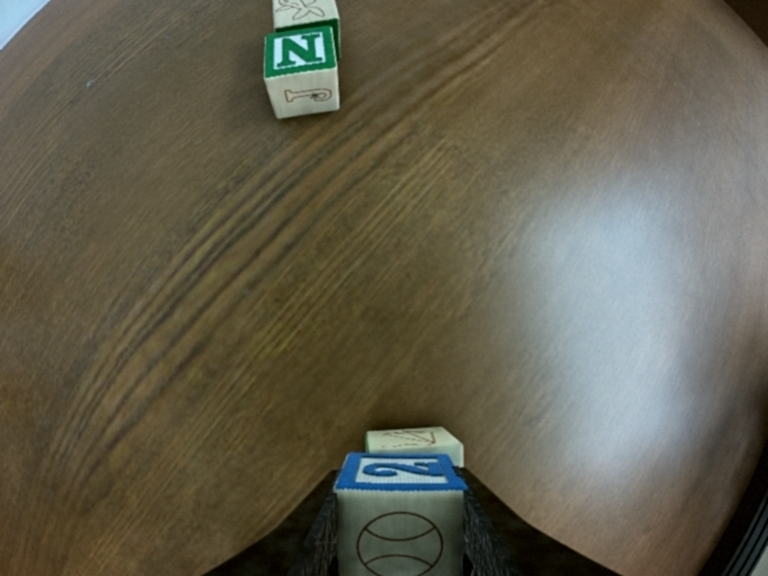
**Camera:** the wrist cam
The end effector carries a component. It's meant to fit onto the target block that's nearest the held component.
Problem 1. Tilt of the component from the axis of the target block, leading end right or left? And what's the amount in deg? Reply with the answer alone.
Right, 5°

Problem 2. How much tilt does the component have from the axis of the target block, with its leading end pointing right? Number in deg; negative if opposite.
5

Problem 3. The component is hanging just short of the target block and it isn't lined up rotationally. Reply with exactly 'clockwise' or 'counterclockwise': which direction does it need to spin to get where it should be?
counterclockwise

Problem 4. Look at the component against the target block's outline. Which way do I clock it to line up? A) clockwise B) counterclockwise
B

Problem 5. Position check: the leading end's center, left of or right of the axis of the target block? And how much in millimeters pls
Left, 6 mm

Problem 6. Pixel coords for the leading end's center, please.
(397, 498)

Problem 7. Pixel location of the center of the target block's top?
(418, 493)

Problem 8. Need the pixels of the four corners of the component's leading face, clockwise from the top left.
(347, 450), (449, 452), (444, 539), (347, 538)

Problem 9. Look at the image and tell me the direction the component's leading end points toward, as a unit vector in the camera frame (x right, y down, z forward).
[0.02, 0.17, 0.99]

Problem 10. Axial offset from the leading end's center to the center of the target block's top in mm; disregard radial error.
3 mm

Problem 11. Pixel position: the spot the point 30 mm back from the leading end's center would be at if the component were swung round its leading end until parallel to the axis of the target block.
(411, 545)

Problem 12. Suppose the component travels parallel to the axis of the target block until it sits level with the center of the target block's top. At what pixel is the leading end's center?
(396, 495)
